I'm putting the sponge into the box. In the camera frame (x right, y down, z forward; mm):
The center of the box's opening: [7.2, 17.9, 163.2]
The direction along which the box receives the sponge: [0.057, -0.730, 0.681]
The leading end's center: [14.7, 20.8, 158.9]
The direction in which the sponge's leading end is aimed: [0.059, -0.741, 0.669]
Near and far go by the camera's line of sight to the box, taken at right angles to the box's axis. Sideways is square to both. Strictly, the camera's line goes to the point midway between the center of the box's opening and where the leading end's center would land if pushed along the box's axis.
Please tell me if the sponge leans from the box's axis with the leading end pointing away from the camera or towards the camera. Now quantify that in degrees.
Towards, 1°
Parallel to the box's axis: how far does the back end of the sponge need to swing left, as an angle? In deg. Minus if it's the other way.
0
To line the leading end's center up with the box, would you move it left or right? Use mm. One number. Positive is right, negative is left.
-7.7
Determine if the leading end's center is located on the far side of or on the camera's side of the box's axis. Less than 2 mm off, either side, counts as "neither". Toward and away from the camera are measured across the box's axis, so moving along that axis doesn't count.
neither
